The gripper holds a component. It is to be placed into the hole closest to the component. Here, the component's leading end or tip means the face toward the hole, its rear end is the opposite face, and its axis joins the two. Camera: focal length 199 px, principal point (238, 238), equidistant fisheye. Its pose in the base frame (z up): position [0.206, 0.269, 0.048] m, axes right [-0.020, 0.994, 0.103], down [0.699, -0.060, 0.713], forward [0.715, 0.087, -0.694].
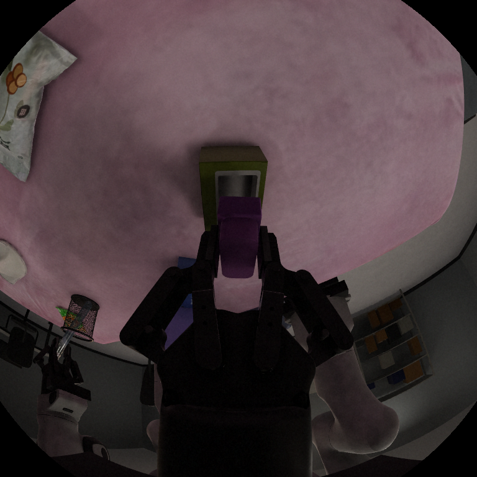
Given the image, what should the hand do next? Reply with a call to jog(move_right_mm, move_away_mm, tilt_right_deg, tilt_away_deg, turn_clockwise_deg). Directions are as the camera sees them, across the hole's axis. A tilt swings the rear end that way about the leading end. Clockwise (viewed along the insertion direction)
jog(0.6, 0.3, 8, -6, 1)

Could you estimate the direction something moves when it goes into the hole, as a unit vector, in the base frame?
[0.00, 0.00, -1.00]

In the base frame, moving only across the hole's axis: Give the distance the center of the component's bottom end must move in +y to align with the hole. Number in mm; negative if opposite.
1

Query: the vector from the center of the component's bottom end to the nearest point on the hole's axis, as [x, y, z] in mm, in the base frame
[0.2, 0.7, 0.0]

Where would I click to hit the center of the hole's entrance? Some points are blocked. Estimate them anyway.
(236, 205)

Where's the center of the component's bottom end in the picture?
(239, 224)

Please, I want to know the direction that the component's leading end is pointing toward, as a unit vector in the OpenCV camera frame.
[0.02, -0.79, 0.61]

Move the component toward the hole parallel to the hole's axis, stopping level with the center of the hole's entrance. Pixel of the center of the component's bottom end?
(236, 205)

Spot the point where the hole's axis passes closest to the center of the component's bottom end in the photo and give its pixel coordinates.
(239, 224)

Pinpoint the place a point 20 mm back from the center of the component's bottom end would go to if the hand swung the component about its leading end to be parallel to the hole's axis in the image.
(241, 241)
